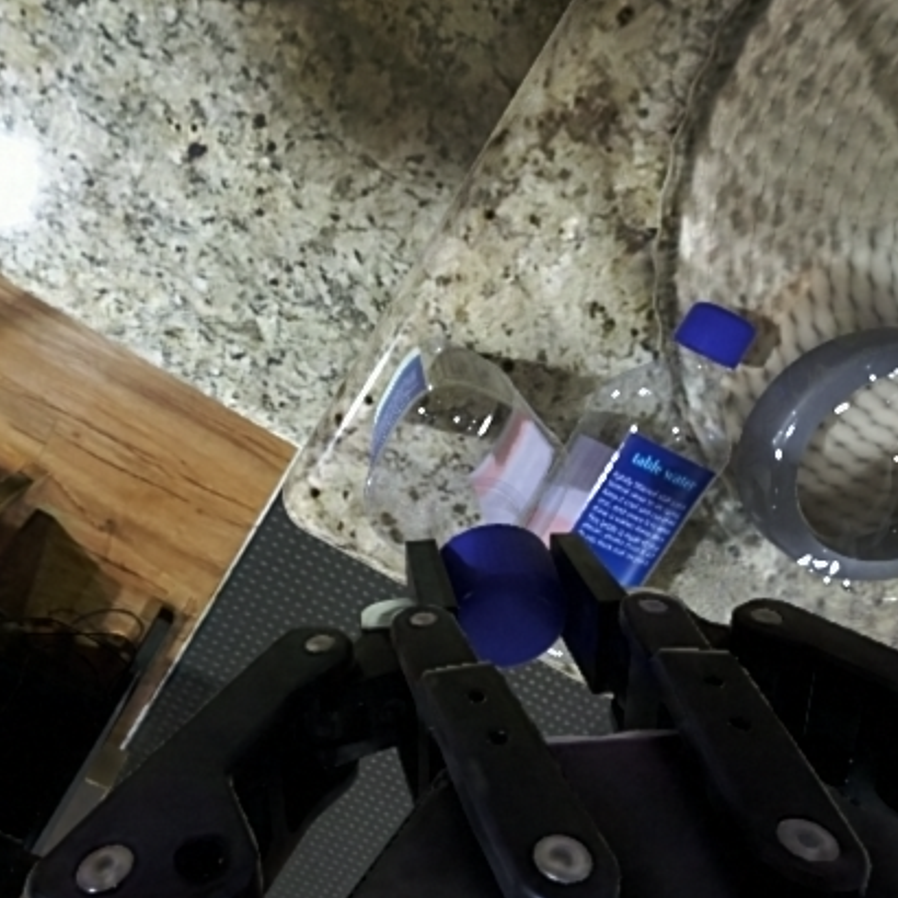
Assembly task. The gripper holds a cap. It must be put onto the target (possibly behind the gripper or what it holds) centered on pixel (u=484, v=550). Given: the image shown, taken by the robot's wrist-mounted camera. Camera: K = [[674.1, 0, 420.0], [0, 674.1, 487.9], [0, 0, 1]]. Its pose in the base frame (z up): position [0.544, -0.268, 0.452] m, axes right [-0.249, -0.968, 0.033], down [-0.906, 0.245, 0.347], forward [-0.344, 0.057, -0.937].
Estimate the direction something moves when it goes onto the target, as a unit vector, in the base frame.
[0.00, 0.00, -1.00]

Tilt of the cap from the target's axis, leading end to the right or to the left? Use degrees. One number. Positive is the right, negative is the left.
0

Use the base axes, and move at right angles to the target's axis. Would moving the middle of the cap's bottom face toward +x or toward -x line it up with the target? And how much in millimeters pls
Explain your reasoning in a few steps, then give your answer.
Move to the right ≈ 0.1 mm, along [0.03, -1.00, 0.00]
Move away from the viewer ≈ -0.2 mm, along [-1.00, -0.03, 0.00]
x: 0.1 × 0.03 + -0.2 × -1.0 = 0.2 mm
Answer: +x, 0.2 mm

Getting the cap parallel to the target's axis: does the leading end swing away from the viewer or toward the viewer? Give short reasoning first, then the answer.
Leading end at (490, 572)
20 mm back along its center line: (506, 630)
If it were straight, that would be at (501, 614)
The difference has a component of 18.3 px away from the viewer
At about 3.84 px/mm, that's 18.3 / 3.84 = 4.8 mm
Its back end leans asin(4.8 / 20) = 14° that way, so its leading end points toward the viewer
Answer: Away
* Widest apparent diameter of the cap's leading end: 125 px
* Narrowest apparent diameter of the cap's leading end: 93 px
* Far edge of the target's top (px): (495, 591)
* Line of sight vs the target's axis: 27°
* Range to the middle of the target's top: 18.2 cm
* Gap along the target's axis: 12.3 mm
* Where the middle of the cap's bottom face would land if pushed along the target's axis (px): (484, 551)
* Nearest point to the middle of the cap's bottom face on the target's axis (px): (490, 571)
